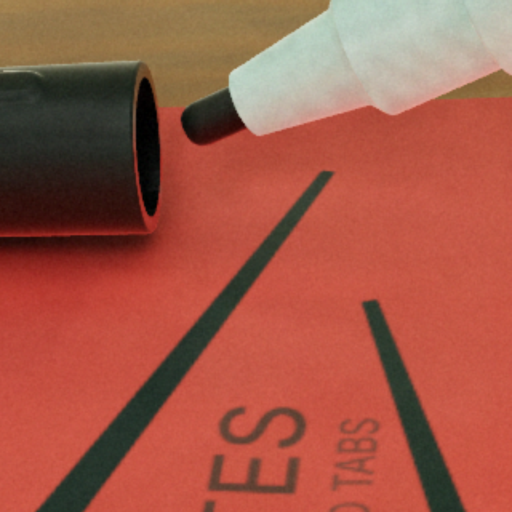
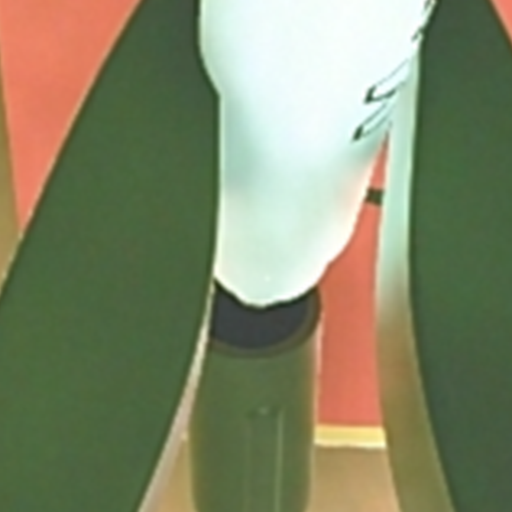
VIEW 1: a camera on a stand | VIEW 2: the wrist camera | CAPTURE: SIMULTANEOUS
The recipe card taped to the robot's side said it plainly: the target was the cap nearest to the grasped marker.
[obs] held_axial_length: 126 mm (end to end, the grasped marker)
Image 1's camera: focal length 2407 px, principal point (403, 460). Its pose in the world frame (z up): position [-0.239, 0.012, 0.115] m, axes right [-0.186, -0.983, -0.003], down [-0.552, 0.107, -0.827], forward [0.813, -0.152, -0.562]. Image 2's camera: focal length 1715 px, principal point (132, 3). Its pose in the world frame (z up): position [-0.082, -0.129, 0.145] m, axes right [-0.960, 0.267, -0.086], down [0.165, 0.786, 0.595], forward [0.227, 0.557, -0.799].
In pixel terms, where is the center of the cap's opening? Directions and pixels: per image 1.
(148, 147)

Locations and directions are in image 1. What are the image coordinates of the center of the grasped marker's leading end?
(188, 129)

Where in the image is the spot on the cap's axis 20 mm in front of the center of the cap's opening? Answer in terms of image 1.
(374, 139)

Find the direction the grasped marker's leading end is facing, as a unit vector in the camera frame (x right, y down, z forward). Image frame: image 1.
[-0.87, 0.33, 0.35]

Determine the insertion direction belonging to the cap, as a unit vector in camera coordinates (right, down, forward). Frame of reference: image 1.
[-1.00, 0.02, 0.07]

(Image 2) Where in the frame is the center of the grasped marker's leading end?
(255, 291)

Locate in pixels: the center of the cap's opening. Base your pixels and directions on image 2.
(250, 302)

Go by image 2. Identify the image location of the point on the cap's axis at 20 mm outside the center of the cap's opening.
(250, 166)

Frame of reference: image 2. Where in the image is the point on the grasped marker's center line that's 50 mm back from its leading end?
(292, 109)

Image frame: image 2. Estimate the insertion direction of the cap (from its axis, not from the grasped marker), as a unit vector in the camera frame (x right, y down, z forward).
[0.04, 0.77, 0.64]

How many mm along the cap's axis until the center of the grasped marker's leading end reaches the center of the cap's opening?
3.9 mm

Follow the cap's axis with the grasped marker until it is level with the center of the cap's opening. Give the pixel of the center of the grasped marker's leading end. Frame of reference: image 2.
(255, 316)

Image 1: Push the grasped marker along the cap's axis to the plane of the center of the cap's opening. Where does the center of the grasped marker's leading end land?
(144, 131)

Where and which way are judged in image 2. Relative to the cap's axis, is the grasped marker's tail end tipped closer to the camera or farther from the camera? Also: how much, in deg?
Closer, 25 deg

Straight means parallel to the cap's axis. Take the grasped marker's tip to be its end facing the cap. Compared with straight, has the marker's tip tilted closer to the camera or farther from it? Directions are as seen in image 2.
Farther from the camera.

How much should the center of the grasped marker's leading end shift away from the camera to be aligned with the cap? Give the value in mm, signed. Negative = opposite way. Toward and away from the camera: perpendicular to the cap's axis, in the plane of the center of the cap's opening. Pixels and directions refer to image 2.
1.9

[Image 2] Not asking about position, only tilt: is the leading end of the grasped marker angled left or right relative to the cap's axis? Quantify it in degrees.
Left, 3 deg

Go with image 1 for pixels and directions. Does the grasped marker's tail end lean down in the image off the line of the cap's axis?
No
